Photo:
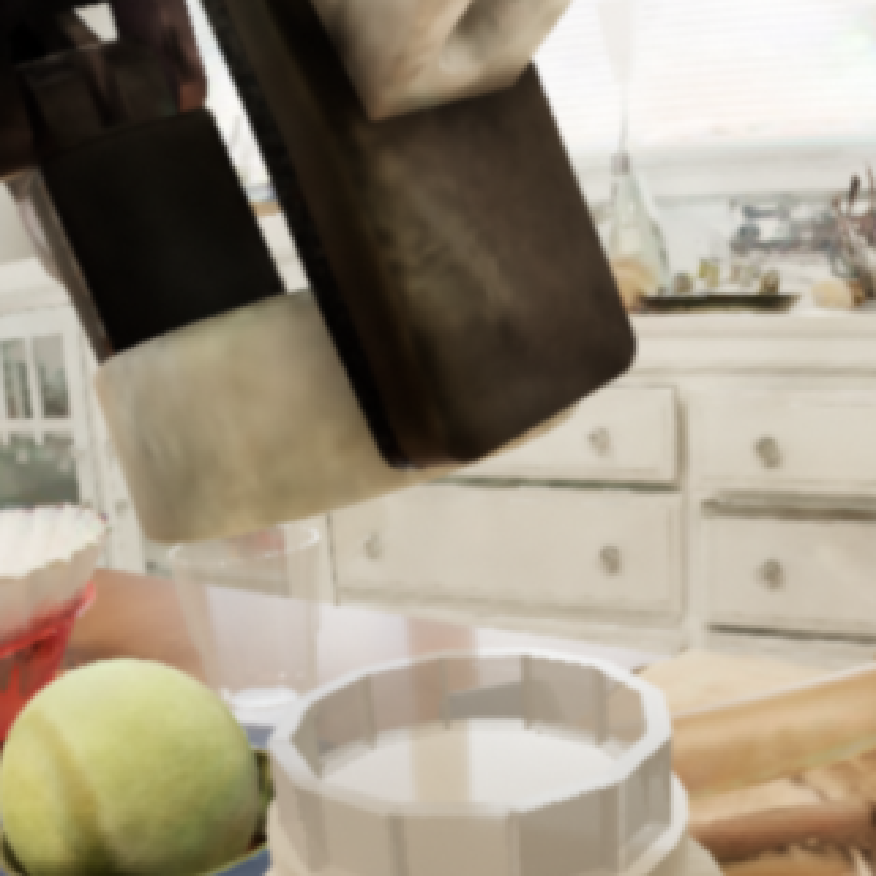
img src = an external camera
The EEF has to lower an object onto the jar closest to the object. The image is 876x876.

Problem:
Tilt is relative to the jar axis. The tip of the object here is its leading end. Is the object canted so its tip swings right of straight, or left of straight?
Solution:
Right
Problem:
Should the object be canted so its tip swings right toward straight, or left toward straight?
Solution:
Left
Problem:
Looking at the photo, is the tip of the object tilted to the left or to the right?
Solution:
To the right.
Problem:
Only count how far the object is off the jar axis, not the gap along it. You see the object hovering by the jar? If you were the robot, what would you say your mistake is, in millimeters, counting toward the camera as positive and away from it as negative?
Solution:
-8.7 mm
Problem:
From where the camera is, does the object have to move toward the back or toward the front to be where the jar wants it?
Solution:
front
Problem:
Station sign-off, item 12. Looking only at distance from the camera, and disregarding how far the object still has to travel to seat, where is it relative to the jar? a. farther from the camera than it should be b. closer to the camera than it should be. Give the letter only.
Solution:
a
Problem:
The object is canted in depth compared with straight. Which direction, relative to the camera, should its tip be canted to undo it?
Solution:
Away from the camera
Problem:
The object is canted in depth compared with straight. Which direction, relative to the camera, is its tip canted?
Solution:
Toward the camera
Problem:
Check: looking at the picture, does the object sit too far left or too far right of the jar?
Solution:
Too far left
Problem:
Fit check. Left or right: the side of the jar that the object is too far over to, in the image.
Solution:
Left
